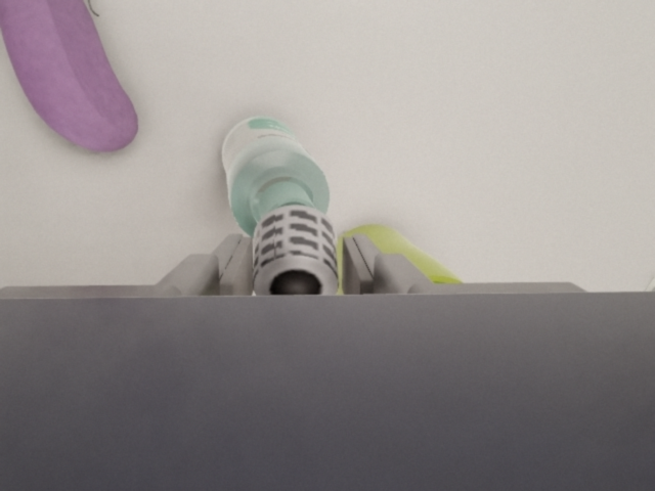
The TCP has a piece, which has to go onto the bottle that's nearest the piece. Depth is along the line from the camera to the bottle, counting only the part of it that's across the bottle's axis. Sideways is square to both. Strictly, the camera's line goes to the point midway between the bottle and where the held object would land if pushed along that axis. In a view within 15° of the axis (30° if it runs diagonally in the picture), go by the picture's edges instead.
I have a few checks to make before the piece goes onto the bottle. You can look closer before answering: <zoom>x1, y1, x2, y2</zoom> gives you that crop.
<zoom>230, 170, 380, 320</zoom>
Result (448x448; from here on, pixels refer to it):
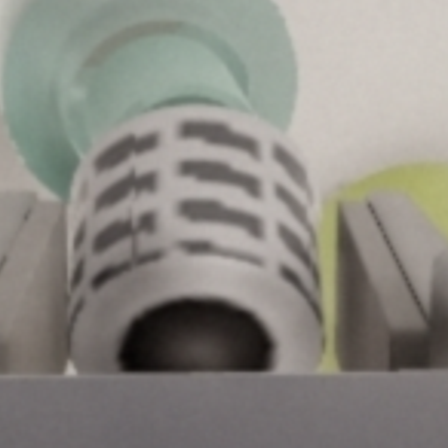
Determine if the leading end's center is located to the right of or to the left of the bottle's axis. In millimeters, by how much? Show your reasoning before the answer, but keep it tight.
Leading end at x=195, y=205, bottle at x=187, y=165
Gap along the axis ≈ 12.0 mm
Pushed straight on, it lands at x=179, y=168
Its miss has a component of 7.8 px to the left
Scale that way ≈ 8.54 px/mm
Offset = 7.8 / 8.54 = 0.9 mm
=> 0.9 mm left
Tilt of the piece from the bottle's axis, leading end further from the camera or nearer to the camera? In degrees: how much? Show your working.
Leading end at x=195, y=205
20 mm back along its center line: x=197, y=330
If it were straight, that would be at x=227, y=280
The difference has a component of 38.9 px further from the camera
At about 8.91 px/mm, that's 38.9 / 8.91 = 4.4 mm
Its back end leans asin(4.4 / 20) = 13° that way, so its leading end points nearer to the camera
=> 13° nearer
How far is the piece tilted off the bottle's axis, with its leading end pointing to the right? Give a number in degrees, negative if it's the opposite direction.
14
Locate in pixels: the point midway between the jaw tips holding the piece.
x=202, y=277
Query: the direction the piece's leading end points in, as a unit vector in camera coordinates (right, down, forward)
[-0.05, -0.64, 0.77]
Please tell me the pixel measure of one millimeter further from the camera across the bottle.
7.9
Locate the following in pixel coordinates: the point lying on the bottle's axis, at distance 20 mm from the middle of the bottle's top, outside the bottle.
x=215, y=230
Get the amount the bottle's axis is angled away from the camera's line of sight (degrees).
22
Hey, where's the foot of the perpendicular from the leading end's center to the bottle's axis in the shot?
x=203, y=202
